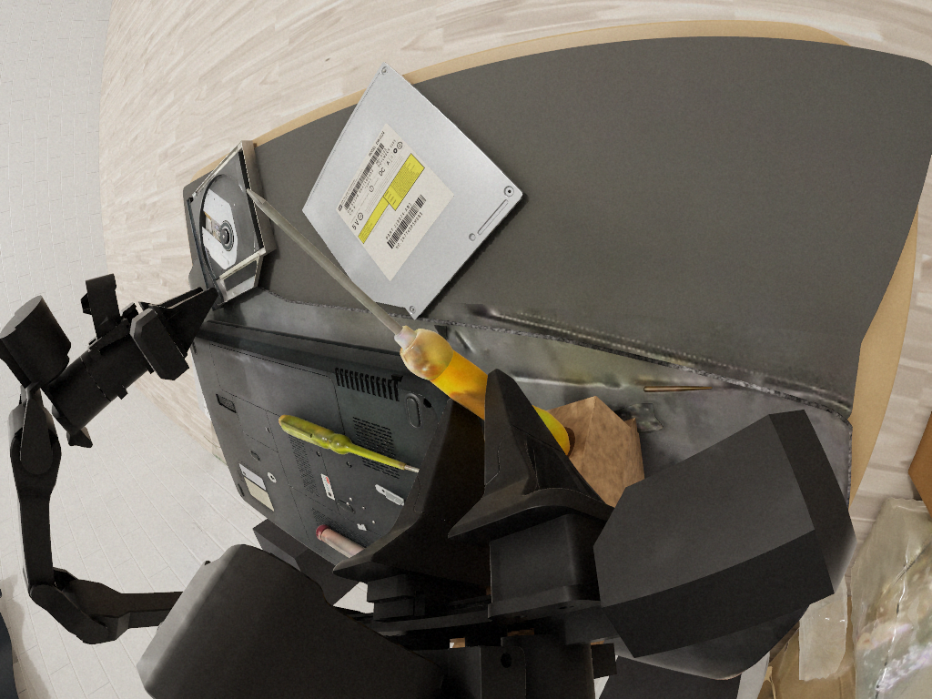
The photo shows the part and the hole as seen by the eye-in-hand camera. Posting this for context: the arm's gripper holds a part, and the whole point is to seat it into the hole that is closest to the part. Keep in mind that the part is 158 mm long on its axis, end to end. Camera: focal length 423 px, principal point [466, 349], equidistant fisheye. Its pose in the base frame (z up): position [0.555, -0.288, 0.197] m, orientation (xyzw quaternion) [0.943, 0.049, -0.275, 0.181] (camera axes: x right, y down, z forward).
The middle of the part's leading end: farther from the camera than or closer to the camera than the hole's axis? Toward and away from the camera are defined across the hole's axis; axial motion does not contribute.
closer
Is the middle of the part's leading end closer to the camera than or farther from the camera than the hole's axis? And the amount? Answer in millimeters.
6.8 mm closer
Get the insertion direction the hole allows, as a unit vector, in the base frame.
[0.56, -0.68, -0.48]
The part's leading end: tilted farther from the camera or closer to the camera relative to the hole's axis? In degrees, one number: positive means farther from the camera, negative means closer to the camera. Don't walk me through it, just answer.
0
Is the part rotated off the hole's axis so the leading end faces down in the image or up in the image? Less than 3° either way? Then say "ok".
ok
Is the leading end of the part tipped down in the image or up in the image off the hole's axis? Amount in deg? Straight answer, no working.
1° down
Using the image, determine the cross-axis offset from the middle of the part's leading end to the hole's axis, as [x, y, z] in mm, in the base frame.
[-5.2, -1.3, -4.2]
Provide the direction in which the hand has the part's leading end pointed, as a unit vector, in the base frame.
[0.55, -0.68, -0.47]
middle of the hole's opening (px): [554, 448]
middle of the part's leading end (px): [559, 452]
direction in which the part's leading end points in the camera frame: [0.73, 0.59, 0.35]
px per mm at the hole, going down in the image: 2.2
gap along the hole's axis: 2.0 mm
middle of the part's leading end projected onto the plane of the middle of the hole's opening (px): [562, 454]
